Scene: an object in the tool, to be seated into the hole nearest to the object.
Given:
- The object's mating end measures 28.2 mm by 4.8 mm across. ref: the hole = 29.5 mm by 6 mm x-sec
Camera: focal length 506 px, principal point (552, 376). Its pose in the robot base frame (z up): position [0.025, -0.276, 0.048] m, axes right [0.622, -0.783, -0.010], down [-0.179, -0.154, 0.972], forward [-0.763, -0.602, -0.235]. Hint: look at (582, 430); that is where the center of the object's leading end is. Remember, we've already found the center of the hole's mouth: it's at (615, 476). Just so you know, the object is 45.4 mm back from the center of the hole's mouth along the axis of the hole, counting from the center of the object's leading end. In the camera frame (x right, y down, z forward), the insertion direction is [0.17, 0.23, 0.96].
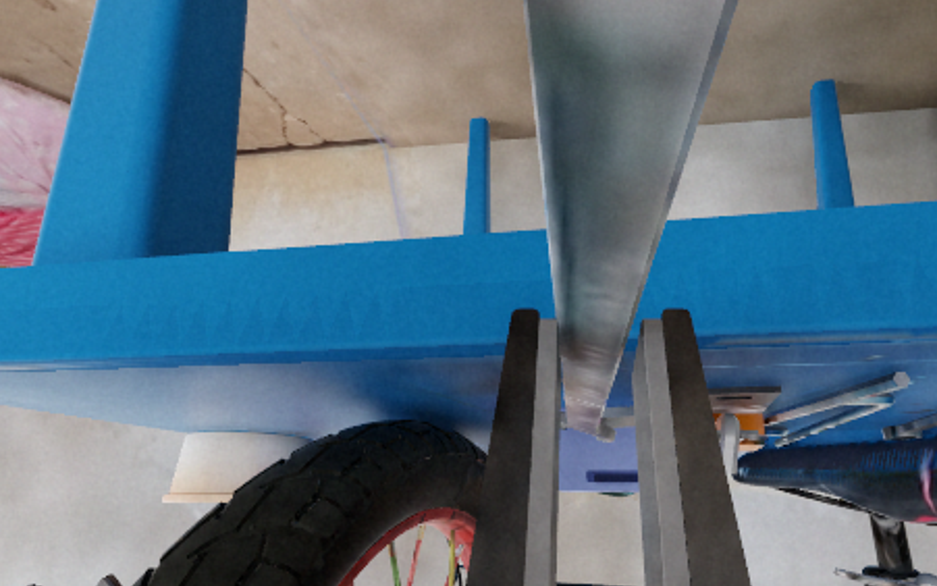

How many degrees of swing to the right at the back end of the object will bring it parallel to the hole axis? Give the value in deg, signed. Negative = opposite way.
-8

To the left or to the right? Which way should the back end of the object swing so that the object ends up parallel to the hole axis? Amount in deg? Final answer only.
Left, 8°
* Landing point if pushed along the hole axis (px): (592, 441)

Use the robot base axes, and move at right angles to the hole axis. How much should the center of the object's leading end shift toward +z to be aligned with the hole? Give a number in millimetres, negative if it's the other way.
+18

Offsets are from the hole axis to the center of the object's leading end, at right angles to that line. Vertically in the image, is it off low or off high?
High

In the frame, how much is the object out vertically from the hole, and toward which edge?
18 mm, toward the top edge

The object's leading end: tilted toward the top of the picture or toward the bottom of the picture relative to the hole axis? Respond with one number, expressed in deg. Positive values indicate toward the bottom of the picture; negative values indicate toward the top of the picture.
-1

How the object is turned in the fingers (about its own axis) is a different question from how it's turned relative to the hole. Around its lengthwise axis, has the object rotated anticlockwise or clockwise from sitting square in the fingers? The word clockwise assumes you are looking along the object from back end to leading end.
Clockwise

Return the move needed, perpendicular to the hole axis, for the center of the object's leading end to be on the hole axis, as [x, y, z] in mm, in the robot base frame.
[8.7, -7.7, 18.1]
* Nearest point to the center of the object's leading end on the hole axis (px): (609, 471)

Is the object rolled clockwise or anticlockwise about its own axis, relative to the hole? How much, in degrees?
Clockwise, 17°

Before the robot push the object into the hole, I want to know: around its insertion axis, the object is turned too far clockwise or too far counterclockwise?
Too far clockwise
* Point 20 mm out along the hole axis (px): (612, 474)
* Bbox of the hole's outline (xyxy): [586, 470, 644, 482]
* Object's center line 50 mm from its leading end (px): (584, 413)

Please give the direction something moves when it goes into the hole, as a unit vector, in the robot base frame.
[-0.66, -0.75, 0.00]
